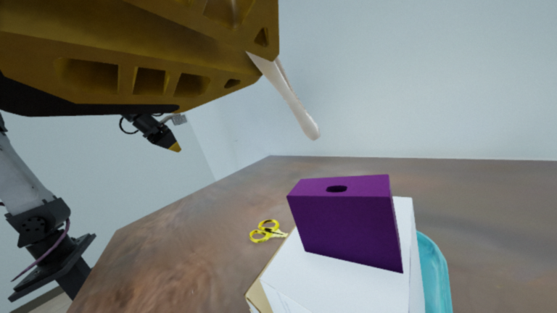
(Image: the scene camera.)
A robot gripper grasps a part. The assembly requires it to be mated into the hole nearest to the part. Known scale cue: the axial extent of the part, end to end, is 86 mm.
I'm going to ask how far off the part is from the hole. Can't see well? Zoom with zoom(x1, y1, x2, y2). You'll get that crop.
zoom(200, 40, 410, 250)
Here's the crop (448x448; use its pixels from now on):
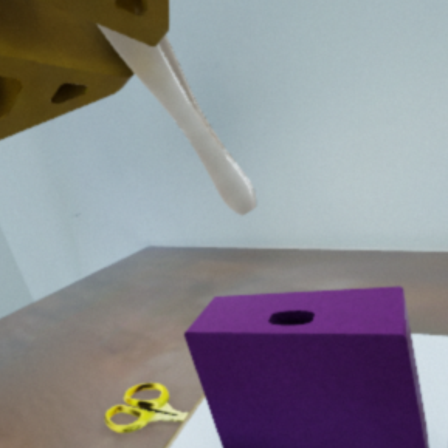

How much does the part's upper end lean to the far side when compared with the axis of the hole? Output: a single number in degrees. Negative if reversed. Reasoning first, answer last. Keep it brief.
If it were straight, the part would be seen about 78° from end-on
It's seen about 89° from end-on
Its upper end leans 89 - 78 = 11° to the far side, so its bottom points to the near side
Final answer: 11

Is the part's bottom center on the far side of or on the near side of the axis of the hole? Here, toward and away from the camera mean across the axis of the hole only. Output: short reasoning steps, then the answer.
Bottom at (249, 211), hole at (290, 317)
Gap along the axis ≈ 26.2 mm
Pushed straight in, it lands at (281, 329)
Its miss has a component of 9.6 px to the near side
Scale that way ≈ 2.38 px/mm
Offset = 9.6 / 2.38 = 4.0 mm
Final answer: near side

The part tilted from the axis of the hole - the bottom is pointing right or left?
right

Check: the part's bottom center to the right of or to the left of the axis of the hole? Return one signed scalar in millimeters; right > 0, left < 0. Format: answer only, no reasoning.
-2.6

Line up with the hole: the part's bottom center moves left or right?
right
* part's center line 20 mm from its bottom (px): (193, 124)
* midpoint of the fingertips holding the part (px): (143, 40)
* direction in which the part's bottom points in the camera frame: [0.53, 0.85, -0.01]
